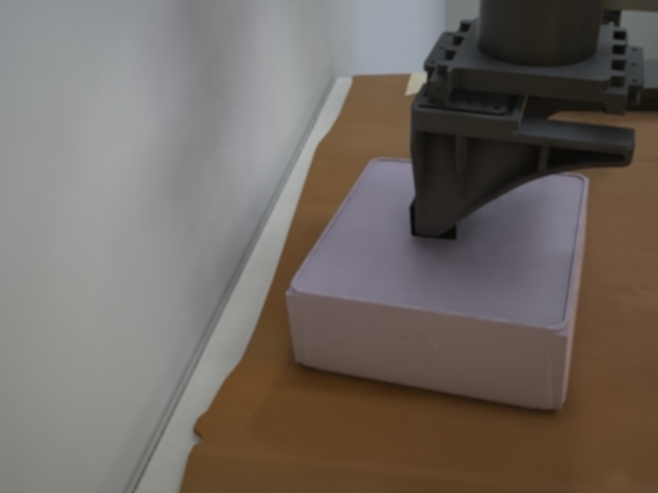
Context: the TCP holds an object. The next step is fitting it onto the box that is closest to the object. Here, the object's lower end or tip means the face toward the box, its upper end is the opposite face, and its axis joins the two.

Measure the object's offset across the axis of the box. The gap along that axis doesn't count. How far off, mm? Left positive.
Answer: 5 mm
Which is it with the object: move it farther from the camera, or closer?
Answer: Move it closer to the camera, 8 mm.
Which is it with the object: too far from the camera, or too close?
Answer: Too far from the camera, 8 mm.
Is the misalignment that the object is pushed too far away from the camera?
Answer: Yes
